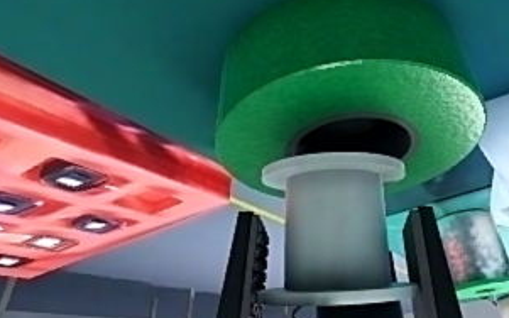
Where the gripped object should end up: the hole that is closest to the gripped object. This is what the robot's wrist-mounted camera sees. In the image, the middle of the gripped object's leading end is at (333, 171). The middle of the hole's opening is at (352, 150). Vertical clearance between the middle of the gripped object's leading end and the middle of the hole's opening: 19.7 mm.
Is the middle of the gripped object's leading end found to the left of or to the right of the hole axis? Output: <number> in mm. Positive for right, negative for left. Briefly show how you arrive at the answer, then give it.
Leading end at (333, 171), hole at (352, 150)
Gap along the axis ≈ 19.7 mm
Pushed straight in, it lands at (328, 124)
Its miss has a component of 20.7 px left
Scale that way ≈ 2.44 px/mm
Offset = 20.7 / 2.44 = 8.5 mm
Answer: -8.5

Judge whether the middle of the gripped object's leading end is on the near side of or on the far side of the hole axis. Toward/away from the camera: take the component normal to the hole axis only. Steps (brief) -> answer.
Leading end at (333, 171), hole at (352, 150)
Gap along the axis ≈ 19.7 mm
Pushed straight in, it lands at (328, 124)
Its miss has a component of 28.7 px to the near side
Scale that way ≈ 1.25 px/mm
Offset = 28.7 / 1.25 = 23.0 mm
Answer: Near side

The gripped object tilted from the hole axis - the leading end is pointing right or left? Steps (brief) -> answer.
Leading end at (333, 171)
30 mm back along its center line: (337, 263)
If it were straight, that would be at (342, 260)
The difference has a component of 6.9 px left
At about 3.18 px/mm, that's 6.9 / 3.18 = 2.2 mm
Its rear end leans asin(2.2 / 30) = 4° that way, so its leading end points right
Answer: Right

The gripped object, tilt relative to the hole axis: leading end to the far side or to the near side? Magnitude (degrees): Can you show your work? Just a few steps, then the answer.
If it were straight, the gripped object would be seen about 64° from end-on
It's seen about 77° from end-on
Its rear end leans 77 - 64 = 13° to the far side, so its leading end points to the near side
Answer: 13 degrees to the near side

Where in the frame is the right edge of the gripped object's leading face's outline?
(403, 167)

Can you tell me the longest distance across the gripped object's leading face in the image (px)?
142

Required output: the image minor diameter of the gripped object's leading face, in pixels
33

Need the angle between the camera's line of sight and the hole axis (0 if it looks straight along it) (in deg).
61

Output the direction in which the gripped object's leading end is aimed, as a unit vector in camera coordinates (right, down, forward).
[-0.04, -0.91, 0.40]
